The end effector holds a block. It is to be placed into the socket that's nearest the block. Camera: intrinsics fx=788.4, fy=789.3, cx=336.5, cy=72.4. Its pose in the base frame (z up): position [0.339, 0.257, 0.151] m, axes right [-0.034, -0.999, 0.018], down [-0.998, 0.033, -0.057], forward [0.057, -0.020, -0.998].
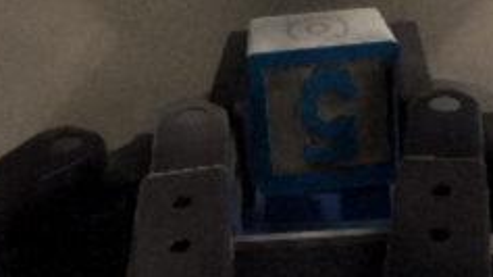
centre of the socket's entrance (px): (326, 174)
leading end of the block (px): (327, 160)
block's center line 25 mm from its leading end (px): (318, 50)
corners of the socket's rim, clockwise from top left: (261, 136), (390, 132), (402, 219), (251, 223)
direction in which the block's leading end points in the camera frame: [0.07, 0.95, 0.30]
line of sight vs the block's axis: 66.6 degrees
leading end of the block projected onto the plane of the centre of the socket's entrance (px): (328, 181)
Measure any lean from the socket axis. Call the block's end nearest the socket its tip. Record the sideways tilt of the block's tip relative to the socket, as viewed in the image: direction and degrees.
Right, 2.9°
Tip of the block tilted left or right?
Right
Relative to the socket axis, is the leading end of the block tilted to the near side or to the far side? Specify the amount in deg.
near side, 12.7 degrees
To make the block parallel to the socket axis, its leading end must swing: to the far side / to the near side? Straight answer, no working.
far side
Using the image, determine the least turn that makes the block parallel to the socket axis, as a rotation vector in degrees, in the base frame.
[2, -13, -2]
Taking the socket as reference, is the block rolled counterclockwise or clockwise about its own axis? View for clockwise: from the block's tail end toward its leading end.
counterclockwise
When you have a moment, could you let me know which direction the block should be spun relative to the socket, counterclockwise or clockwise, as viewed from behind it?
Clockwise
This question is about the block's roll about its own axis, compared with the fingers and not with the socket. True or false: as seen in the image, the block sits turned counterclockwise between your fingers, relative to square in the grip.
True
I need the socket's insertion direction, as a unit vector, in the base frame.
[-0.84, 0.00, -0.55]
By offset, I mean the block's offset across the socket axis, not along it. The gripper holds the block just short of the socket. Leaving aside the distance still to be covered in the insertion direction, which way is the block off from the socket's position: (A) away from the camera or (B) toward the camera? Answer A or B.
B
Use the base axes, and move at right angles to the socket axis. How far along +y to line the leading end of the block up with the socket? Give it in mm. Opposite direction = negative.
0.3
